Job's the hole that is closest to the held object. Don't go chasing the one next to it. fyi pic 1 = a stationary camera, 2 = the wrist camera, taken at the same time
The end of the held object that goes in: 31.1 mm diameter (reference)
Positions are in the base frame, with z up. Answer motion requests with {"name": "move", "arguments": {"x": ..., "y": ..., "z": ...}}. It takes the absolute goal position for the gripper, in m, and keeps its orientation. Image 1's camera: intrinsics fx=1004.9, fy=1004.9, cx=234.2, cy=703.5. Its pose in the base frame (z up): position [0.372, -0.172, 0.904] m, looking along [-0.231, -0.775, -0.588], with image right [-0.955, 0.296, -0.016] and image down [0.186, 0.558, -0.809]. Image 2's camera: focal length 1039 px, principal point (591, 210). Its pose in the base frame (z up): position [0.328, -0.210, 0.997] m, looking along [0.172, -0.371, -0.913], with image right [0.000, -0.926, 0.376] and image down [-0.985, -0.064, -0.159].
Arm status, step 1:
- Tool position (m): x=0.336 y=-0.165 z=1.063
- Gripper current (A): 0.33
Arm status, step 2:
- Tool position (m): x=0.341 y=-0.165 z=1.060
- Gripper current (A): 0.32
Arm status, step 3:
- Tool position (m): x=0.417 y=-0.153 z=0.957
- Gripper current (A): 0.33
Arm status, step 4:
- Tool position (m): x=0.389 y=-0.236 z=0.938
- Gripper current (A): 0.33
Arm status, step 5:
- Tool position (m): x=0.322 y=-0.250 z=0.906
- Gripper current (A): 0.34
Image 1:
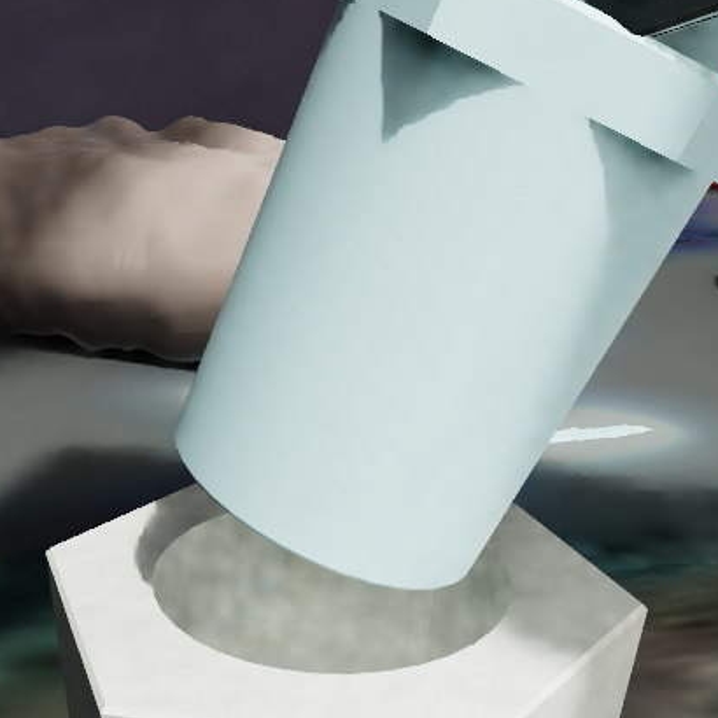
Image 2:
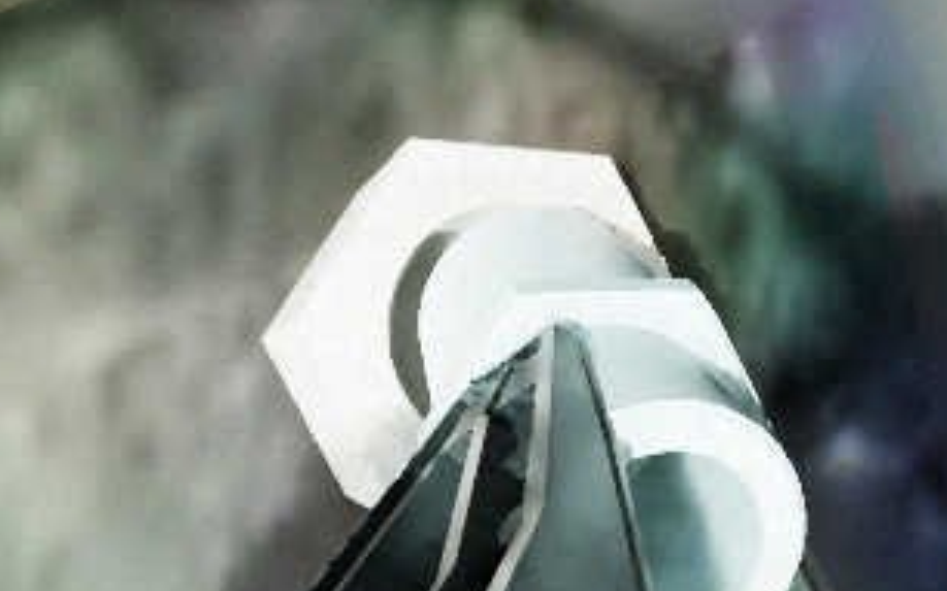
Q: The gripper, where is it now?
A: x=0.322 y=-0.250 z=0.906
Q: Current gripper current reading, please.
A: 0.34 A
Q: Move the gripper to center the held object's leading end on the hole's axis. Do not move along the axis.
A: {"name": "move", "arguments": {"x": 0.321, "y": -0.250, "z": 0.906}}
